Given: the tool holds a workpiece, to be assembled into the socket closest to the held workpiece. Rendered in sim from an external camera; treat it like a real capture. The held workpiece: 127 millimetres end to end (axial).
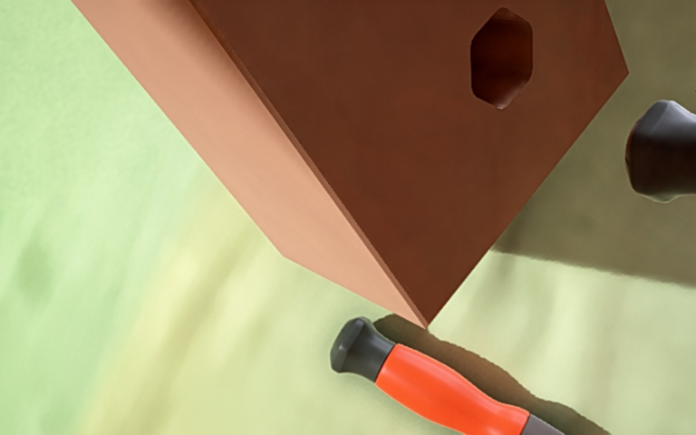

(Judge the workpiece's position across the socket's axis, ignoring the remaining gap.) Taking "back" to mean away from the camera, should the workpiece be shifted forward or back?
forward
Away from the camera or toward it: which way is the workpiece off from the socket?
away
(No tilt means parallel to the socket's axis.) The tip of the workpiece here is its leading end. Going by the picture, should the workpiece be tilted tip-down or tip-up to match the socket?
tip-up
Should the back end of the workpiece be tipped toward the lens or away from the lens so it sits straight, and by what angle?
Toward the lens, 2°
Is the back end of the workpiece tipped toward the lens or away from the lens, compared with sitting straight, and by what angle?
Away from the lens, 2°
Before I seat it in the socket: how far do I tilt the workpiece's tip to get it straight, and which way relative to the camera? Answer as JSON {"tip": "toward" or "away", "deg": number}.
{"tip": "away", "deg": 2}
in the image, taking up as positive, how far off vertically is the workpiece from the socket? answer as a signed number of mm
-11.3 mm
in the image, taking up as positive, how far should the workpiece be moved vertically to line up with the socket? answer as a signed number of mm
+11.3 mm
